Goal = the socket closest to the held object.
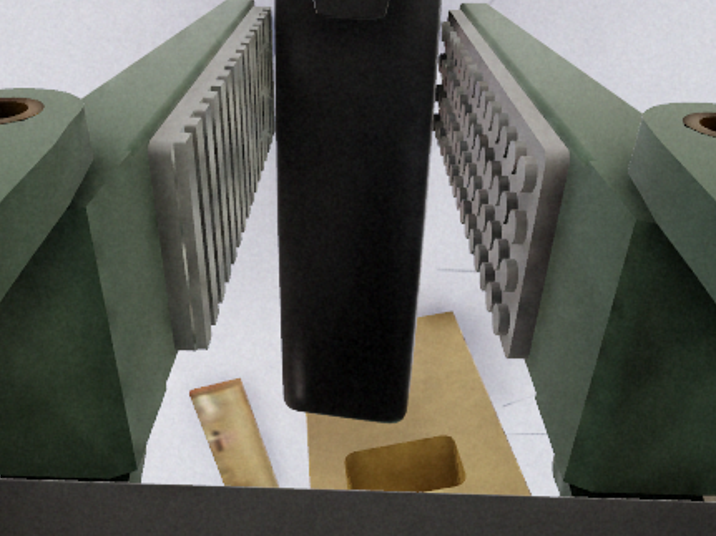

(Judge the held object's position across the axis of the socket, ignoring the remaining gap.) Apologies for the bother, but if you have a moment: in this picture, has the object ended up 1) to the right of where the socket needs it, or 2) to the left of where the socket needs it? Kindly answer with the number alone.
2
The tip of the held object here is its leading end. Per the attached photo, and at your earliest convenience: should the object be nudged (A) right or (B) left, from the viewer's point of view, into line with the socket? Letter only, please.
A
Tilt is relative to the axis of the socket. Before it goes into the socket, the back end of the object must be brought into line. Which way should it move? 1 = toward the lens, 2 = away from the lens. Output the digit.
2
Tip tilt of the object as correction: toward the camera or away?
As correction, the tip should be tilted 2° toward the camera.
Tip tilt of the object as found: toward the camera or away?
As found, the tip is tilted 2° away from the camera.
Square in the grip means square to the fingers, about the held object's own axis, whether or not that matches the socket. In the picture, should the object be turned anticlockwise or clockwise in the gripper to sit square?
anticlockwise
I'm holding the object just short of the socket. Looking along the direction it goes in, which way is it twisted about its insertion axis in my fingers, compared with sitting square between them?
Clockwise
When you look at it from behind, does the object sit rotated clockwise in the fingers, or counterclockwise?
clockwise
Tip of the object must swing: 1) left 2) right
2
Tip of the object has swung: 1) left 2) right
1
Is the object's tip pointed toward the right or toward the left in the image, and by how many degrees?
Toward the left, 11°
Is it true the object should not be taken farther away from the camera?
Yes
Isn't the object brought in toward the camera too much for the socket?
No
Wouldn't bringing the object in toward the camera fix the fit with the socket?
Yes
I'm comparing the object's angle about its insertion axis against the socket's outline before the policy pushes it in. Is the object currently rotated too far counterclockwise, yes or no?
No.
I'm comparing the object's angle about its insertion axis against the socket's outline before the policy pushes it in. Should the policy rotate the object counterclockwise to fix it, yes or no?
Yes.
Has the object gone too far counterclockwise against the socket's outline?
No
